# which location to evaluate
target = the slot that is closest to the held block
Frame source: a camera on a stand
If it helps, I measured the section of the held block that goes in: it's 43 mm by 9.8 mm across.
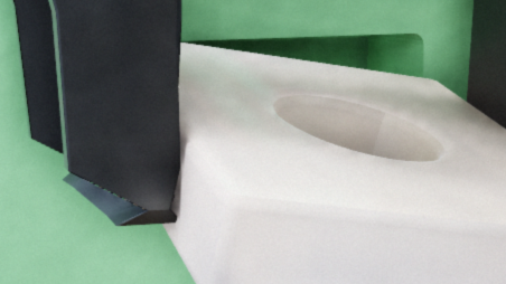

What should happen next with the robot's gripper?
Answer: Tilt the held block's tail end 14° toward the top of the picture and 4° to the near side, pivoting on its leading end. Twist it 10° counterclockwise, as seen from its tail end. Then slide it straight in.

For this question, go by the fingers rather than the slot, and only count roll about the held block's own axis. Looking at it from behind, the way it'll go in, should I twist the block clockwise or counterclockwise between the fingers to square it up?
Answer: counterclockwise

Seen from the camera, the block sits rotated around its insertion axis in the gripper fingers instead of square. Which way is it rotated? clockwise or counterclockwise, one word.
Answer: clockwise

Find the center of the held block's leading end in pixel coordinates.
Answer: (270, 92)

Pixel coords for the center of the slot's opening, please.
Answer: (258, 86)

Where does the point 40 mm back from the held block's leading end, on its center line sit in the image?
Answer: (428, 246)

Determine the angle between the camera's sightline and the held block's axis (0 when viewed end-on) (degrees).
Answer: 29°

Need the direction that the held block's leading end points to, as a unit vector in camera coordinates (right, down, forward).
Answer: [-0.23, -0.34, 0.91]

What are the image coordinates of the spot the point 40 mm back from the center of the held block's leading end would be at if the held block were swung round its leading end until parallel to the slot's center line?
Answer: (436, 139)

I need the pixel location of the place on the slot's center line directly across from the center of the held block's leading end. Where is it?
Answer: (270, 89)

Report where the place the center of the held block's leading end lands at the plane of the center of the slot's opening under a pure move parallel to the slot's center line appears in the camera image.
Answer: (258, 88)
